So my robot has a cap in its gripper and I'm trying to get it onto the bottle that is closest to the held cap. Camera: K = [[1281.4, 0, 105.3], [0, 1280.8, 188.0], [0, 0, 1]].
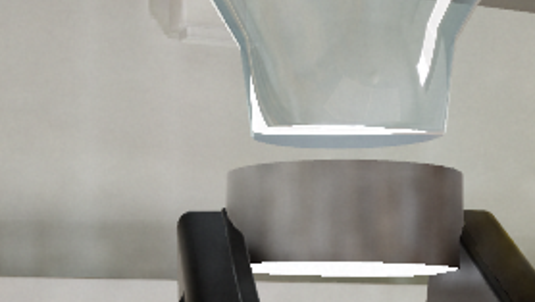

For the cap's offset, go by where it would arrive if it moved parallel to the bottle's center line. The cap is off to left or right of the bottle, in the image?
Left
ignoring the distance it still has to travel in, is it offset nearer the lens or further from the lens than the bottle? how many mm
nearer the lens, 3.9 mm
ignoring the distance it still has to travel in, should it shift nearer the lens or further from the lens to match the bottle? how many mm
further from the lens, 3.9 mm
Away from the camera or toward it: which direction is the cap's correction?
Away from the camera.
